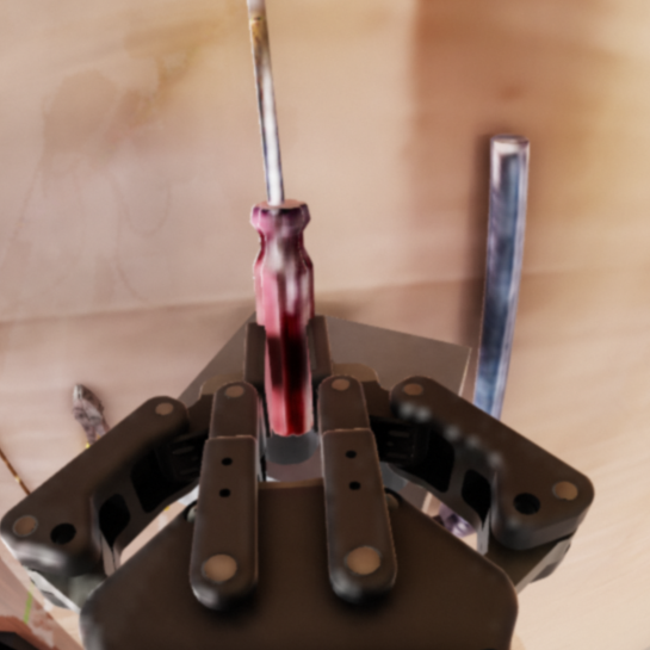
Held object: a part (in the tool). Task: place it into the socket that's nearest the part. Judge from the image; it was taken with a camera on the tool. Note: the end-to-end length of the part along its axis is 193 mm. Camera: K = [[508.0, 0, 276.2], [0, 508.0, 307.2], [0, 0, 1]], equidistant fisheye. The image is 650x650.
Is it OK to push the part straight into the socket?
No. Swing the part's back end 11° nearer to the camera, pivoting on its leading end. Shift the part 1.9 mm to the left and 5.3 mm nearer to the camera. Then guide it straight in.
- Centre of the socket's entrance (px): x=288, y=441
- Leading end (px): x=291, y=425
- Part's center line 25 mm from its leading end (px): x=288, y=369
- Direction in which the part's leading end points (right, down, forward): [0.07, 0.92, 0.39]
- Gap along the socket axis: 3.0 mm
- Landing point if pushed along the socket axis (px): x=292, y=430
